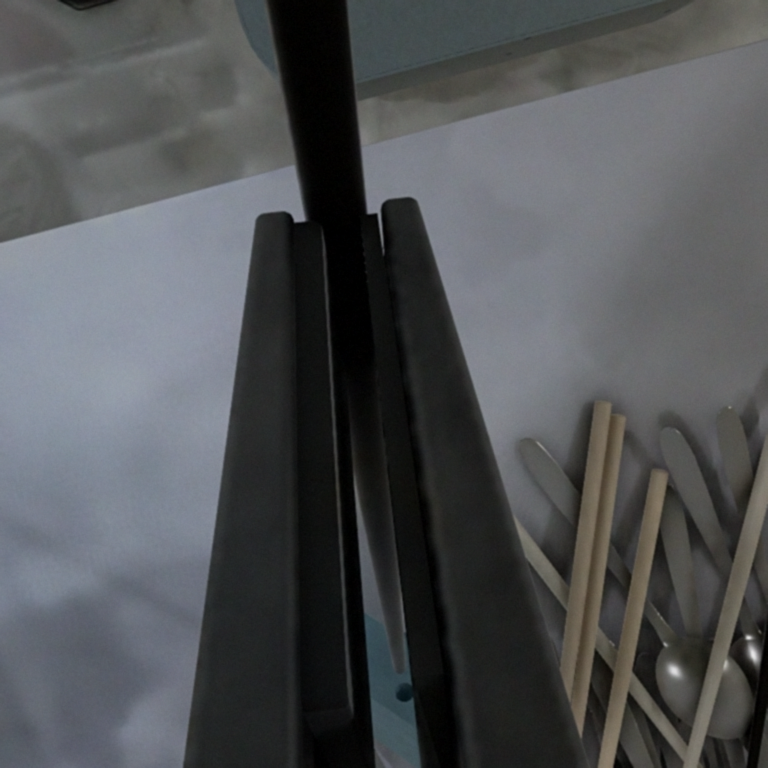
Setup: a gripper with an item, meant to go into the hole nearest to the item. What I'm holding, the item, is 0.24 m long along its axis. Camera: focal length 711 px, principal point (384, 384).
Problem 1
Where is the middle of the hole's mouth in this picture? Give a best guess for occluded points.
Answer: (404, 692)
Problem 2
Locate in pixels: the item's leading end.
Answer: (400, 668)
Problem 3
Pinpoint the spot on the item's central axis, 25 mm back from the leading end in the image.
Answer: (397, 649)
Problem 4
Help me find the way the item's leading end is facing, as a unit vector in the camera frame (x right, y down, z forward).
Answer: [0.05, 0.57, 0.82]
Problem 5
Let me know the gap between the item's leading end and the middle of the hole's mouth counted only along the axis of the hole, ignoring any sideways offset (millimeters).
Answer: 19
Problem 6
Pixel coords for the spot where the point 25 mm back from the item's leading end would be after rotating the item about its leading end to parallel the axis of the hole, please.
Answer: (395, 631)
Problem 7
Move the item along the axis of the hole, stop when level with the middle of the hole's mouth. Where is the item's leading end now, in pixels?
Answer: (403, 692)
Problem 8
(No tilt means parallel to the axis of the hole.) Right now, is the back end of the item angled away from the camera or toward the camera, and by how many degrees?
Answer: Toward the camera, 13 degrees
